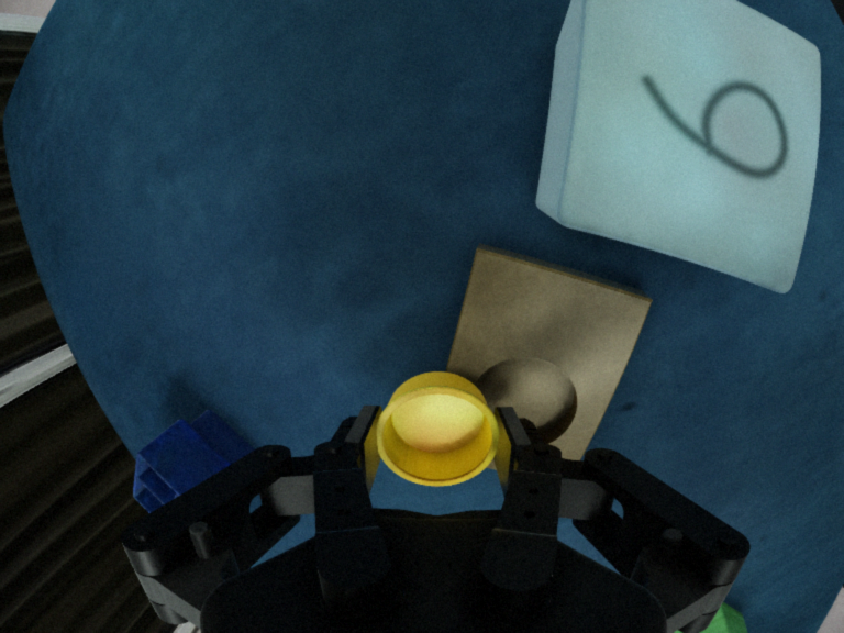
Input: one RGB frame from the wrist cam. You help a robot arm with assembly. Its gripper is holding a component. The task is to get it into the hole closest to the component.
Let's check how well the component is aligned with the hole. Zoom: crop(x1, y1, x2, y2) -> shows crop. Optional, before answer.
crop(280, 220, 650, 590)
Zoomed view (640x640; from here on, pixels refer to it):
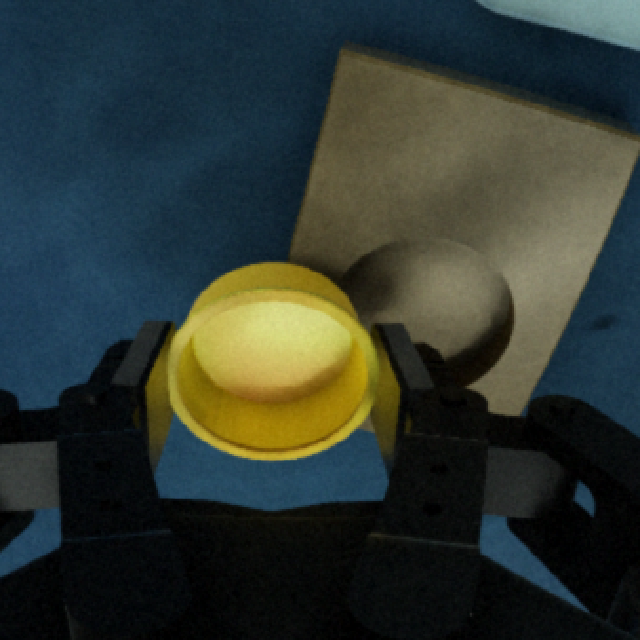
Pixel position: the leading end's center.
[272, 337]
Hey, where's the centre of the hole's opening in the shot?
[421, 323]
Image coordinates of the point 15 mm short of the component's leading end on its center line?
[272, 373]
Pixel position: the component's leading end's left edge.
[186, 330]
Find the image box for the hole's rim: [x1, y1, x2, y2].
[327, 237, 514, 397]
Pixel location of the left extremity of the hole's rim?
[327, 309]
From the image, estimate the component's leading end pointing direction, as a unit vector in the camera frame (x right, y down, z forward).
[0.04, -0.32, 0.95]
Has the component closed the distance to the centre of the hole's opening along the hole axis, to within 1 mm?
no
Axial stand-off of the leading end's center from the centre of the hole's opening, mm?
8.6 mm
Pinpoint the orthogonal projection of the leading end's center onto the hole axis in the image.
[421, 342]
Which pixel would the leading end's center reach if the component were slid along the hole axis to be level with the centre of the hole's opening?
[279, 318]
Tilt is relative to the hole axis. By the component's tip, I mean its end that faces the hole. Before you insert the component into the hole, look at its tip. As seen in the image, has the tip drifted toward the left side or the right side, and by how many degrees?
The left side, 10 degrees
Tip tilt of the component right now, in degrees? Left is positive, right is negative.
+10°
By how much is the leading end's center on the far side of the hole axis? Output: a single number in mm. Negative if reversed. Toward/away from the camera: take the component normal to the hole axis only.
+4.8
